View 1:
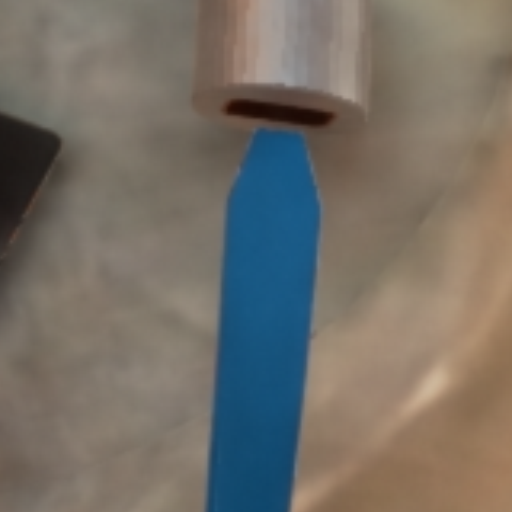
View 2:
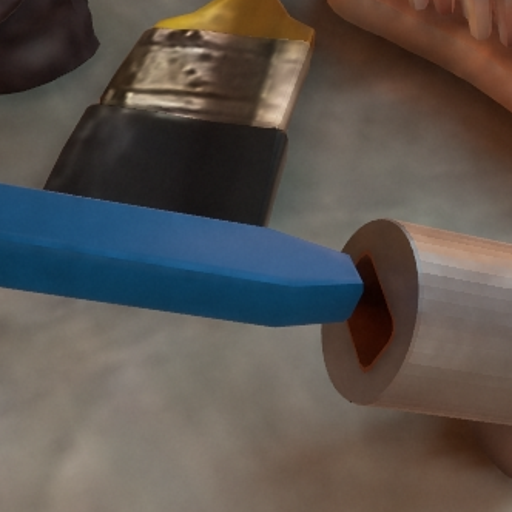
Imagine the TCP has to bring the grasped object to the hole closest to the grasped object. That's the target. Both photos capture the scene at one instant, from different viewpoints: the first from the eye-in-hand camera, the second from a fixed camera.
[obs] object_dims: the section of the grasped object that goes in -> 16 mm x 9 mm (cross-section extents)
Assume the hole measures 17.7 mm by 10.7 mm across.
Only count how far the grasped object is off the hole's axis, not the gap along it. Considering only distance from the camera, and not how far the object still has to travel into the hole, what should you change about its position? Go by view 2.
Move it farther from the camera

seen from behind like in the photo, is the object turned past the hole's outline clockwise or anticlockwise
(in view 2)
anticlockwise

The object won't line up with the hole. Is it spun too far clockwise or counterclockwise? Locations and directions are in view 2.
It's spun 9.1° too far counterclockwise.

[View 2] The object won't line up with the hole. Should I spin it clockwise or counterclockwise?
Spin it 9.1° clockwise.

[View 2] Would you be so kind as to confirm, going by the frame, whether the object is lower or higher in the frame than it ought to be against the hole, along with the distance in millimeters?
Higher, 2.9 mm
